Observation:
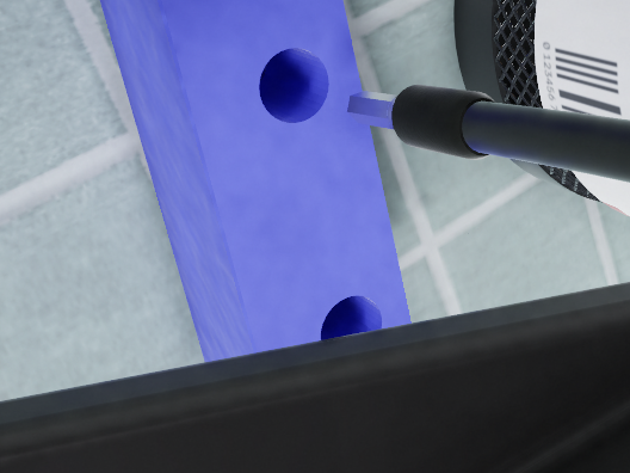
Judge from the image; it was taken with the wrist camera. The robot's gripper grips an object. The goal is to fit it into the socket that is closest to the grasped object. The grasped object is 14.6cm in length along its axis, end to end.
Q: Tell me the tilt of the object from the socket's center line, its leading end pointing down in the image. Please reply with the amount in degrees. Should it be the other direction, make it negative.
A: 6

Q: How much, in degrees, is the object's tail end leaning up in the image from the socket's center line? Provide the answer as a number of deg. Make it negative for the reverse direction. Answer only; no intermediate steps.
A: 6

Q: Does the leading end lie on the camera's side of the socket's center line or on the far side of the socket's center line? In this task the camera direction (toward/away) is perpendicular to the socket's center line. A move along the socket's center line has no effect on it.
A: far side

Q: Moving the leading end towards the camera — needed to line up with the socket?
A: yes

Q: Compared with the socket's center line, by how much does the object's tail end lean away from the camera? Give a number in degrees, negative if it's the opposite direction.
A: -5
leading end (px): [358, 106]
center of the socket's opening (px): [294, 85]
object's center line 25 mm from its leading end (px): [454, 120]

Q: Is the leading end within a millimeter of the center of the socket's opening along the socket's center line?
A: no
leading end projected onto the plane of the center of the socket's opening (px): [326, 94]
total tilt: 8°
